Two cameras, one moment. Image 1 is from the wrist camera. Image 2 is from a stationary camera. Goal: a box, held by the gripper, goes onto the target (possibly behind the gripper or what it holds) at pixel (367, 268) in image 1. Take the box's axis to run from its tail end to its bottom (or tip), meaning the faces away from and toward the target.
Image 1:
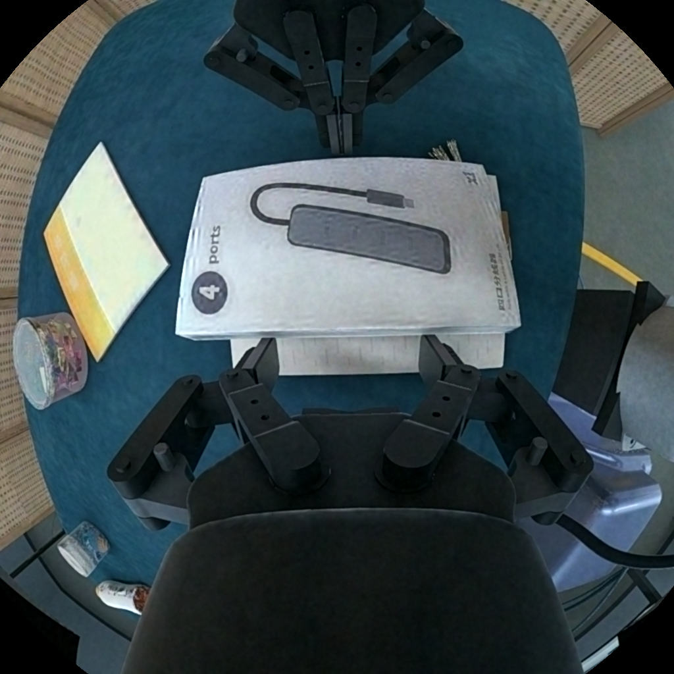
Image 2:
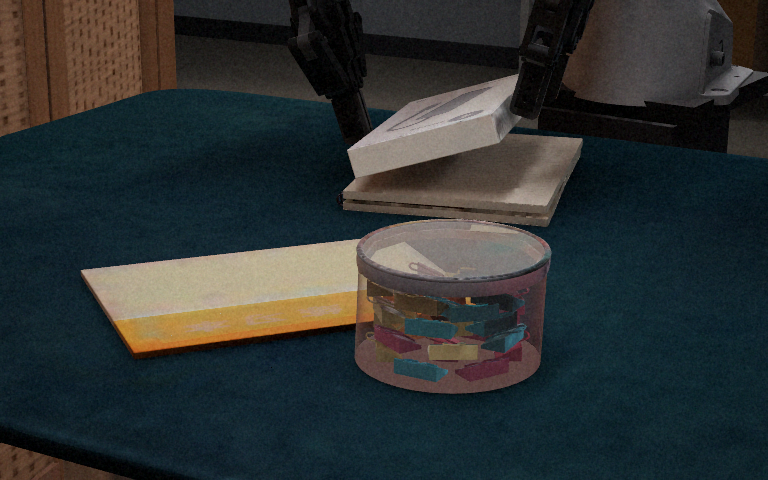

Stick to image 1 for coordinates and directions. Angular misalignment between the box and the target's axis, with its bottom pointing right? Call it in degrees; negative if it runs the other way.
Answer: -0.5

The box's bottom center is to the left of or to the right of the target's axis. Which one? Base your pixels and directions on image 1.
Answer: Left

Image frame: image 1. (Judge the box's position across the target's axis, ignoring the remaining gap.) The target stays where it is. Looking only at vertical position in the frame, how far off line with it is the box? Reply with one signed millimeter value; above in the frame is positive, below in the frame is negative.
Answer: +10.9 mm

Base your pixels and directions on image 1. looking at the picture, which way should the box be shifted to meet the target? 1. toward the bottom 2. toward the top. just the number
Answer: 1

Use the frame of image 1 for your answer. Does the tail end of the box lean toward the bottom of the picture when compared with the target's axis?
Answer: No

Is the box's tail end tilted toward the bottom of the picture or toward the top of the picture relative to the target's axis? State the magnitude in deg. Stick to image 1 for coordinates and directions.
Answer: Up, 17.8 degrees

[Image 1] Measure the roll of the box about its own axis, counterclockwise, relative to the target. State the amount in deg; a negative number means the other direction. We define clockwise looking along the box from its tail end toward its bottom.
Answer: -0.5
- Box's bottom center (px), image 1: (348, 246)
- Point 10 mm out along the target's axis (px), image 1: (367, 267)
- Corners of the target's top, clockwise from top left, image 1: (225, 185), (495, 175), (504, 367), (233, 375)
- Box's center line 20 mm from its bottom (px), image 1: (347, 230)
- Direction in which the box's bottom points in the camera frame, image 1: [0.06, 0.16, 0.98]
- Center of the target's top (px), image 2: (471, 162)
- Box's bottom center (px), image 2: (455, 133)
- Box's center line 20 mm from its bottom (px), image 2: (447, 108)
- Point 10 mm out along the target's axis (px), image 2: (471, 150)
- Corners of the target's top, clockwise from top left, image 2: (342, 190), (410, 126), (583, 138), (547, 206)
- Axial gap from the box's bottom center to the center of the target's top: 24.9 mm
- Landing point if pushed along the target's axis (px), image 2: (454, 164)
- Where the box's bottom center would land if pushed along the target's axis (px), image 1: (350, 252)

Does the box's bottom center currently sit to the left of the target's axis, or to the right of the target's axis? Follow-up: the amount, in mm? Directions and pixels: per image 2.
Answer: Left, 13.4 mm

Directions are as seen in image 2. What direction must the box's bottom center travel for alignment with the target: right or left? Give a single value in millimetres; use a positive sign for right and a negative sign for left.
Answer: 13.4
